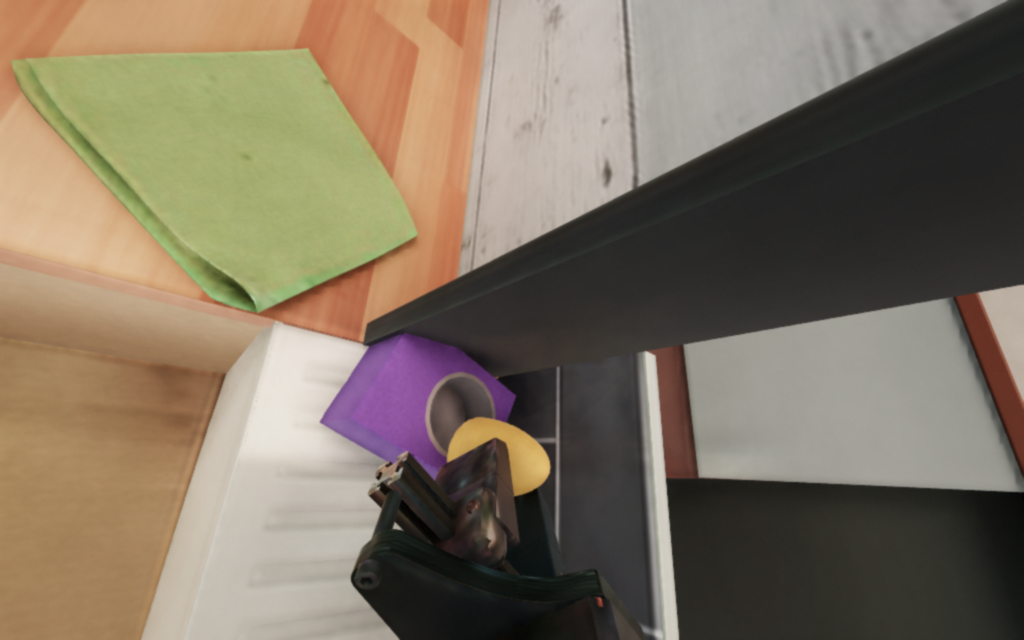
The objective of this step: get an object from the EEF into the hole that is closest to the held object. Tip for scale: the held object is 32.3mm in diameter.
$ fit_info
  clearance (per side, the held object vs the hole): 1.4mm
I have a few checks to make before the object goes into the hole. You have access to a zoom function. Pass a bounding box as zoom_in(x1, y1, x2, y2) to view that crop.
zoom_in(330, 290, 630, 590)
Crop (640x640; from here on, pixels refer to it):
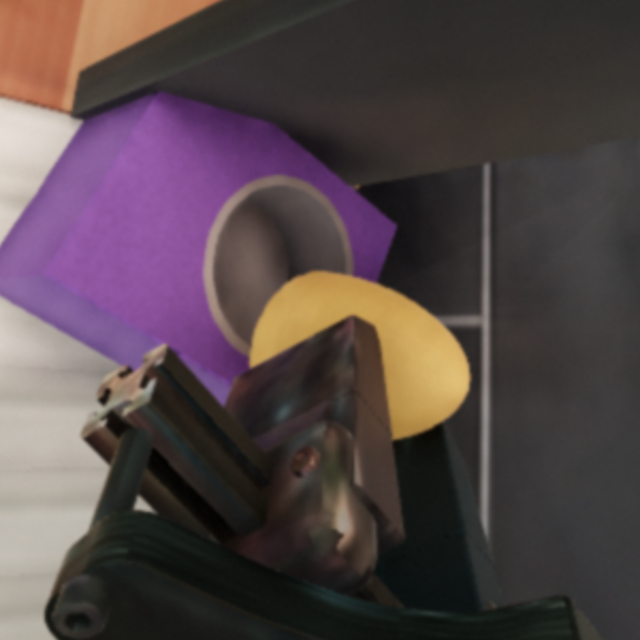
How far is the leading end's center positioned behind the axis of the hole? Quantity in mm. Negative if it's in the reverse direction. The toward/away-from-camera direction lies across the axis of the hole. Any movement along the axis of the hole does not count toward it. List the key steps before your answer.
Leading end at [314, 350], hole at [284, 267]
Gap along the axis ≈ 3.4 mm
Pushed straight in, it lands at [304, 350]
Its miss has a component of 20.9 px away from the viewer
Scale that way ≈ 3.73 px/mm
Offset = 20.9 / 3.73 = 5.6 mm
So: 5.6
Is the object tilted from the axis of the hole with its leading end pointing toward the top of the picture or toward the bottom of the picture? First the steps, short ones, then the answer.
Leading end at [314, 350]
30 mm back along its center line: [411, 371]
If it were straight, that would be at [416, 353]
The difference has a component of 17.6 px toward the bottom of the picture
At about 5.76 px/mm, that's 17.6 / 5.76 = 3.1 mm
Its rear end leans asin(3.1 / 30) = 6° that way, so its leading end points toward the top of the picture
So: up
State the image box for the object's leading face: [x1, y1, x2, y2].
[248, 271, 373, 433]
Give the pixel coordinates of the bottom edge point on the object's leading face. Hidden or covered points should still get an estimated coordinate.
[309, 433]
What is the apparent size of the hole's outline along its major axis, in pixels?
169 px
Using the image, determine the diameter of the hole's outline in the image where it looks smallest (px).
132 px
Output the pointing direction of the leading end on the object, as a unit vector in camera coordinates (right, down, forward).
[-0.66, 0.13, 0.74]
